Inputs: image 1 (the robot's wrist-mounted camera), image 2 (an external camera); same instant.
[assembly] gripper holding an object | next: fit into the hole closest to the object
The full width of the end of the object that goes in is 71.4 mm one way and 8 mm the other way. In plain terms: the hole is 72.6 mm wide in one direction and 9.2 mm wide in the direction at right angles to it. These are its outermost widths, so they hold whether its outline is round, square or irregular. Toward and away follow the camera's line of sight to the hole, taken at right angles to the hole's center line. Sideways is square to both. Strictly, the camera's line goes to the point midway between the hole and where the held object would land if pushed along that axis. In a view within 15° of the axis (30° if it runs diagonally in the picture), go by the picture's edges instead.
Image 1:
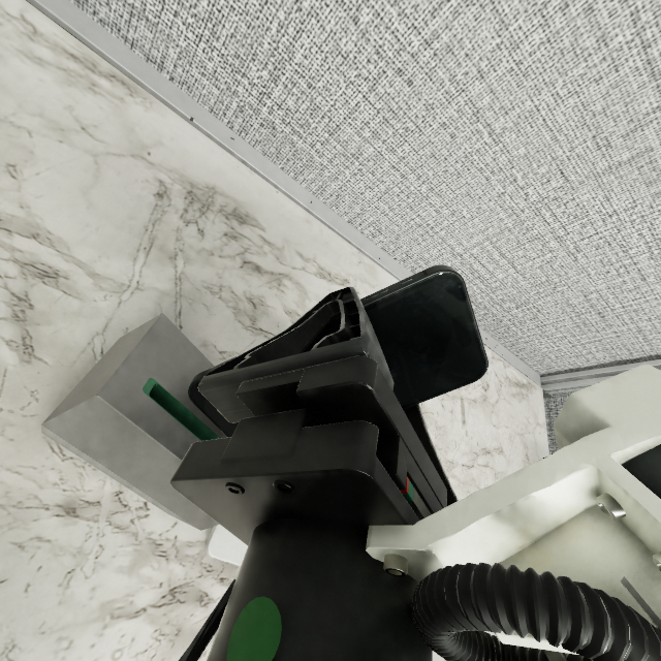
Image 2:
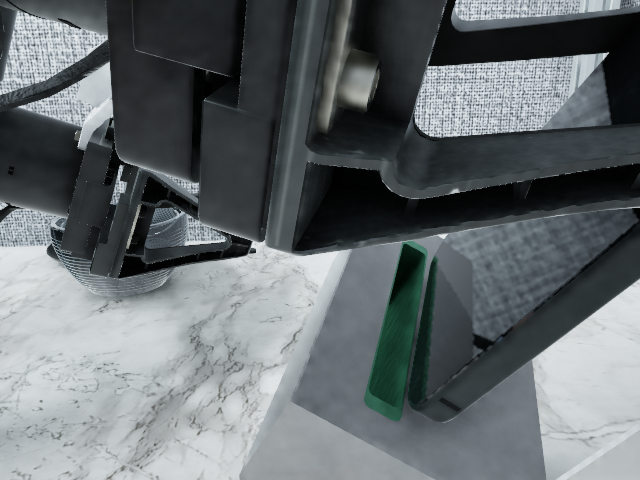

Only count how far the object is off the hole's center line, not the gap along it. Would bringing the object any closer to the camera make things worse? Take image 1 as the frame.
No

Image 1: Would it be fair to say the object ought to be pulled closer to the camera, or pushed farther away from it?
pulled

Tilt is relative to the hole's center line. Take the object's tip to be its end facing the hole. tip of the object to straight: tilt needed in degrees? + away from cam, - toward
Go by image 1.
+5°

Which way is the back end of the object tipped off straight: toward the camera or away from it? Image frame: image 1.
The back end is tipped away from the camera.

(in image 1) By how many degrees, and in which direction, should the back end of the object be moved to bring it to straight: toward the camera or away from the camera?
5°, toward the camera
